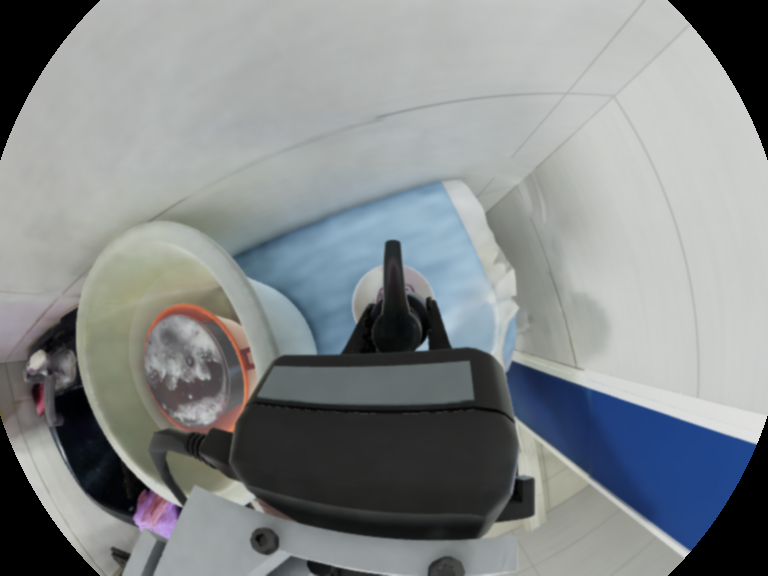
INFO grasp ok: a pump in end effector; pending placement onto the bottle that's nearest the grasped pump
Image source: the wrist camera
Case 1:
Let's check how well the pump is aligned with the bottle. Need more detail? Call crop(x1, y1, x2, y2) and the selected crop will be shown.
crop(320, 240, 460, 380)
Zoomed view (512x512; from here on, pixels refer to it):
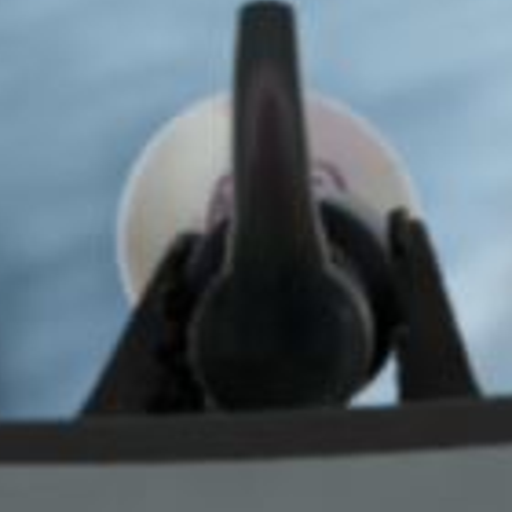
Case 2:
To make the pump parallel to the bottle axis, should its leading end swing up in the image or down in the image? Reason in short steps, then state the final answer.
Leading end at [308, 287]
30 mm back along its center line: [275, 325]
If it were straight, that would be at [329, 298]
The difference has a component of 26.5 px down in the image
At about 8.29 px/mm, that's 26.5 / 8.29 = 3.2 mm
Its tail end leans asin(3.2 / 30) = 6° that way, so its leading end points up in the image
Answer: Down
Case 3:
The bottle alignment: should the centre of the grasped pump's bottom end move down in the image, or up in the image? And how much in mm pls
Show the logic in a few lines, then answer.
Leading end at [308, 287], bottle at [283, 228]
Gap along the axis ≈ 6.7 mm
Pushed straight on, it lands at [304, 285]
Its miss has a component of 56.6 px down in the image
Scale that way ≈ 6.42 px/mm
Offset = 56.6 / 6.42 = 8.8 mm
Answer: 8.8 mm up
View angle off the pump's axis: 12 degrees
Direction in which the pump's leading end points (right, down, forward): [0.20, -0.04, 0.98]
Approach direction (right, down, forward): [-0.01, 0.06, 1.00]
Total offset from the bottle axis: 9.4 mm
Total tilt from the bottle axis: 14 degrees
